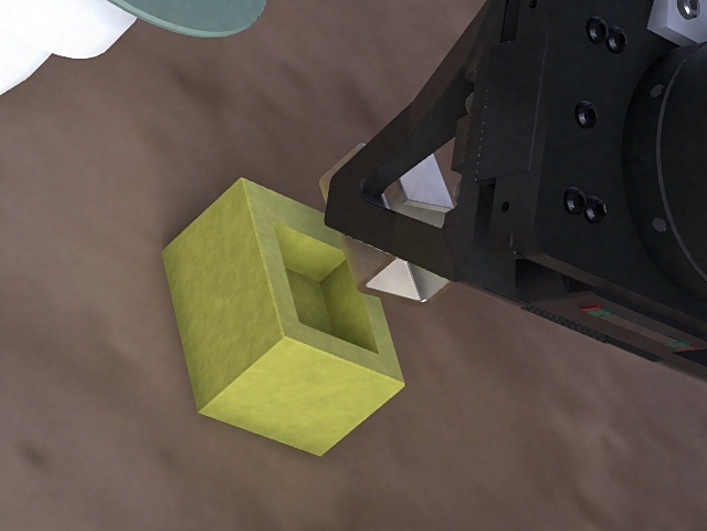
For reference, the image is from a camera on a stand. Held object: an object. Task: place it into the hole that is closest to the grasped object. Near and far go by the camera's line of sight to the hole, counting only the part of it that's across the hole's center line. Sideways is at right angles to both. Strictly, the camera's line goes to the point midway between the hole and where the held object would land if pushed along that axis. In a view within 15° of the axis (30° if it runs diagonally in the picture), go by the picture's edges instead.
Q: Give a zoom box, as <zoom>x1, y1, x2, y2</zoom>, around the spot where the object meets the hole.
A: <zoom>150, 160, 440, 450</zoom>
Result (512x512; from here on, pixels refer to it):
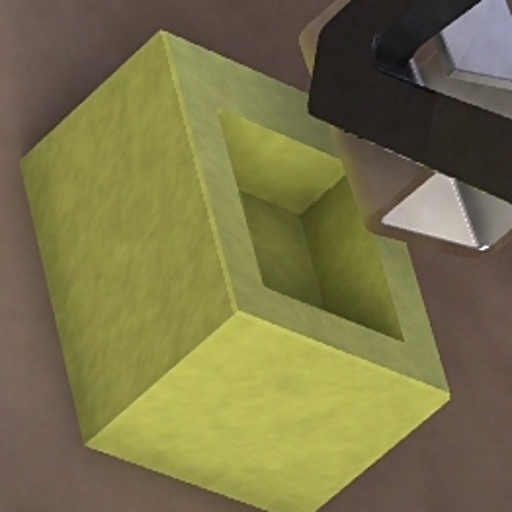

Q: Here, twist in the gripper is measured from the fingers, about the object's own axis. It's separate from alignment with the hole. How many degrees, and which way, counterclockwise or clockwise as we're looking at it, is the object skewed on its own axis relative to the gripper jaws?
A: 7 degrees counterclockwise

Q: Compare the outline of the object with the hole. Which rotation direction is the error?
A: Counterclockwise

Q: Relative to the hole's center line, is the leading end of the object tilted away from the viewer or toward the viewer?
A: Away

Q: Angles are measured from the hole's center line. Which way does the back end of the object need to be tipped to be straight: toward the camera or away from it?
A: The back end needs to be tipped away from the camera.

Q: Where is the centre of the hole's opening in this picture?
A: [310, 224]

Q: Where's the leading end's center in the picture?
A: [385, 153]

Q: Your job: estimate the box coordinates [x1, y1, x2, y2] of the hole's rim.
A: [215, 106, 405, 343]

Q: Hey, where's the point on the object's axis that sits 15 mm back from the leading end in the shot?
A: [457, 91]

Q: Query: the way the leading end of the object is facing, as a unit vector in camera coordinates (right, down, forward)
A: [-0.66, 0.56, 0.51]

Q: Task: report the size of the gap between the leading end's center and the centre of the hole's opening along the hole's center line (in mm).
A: 17

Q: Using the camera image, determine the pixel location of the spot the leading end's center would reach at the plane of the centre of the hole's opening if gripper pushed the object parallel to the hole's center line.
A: [306, 222]

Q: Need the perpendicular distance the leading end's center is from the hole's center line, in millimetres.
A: 1
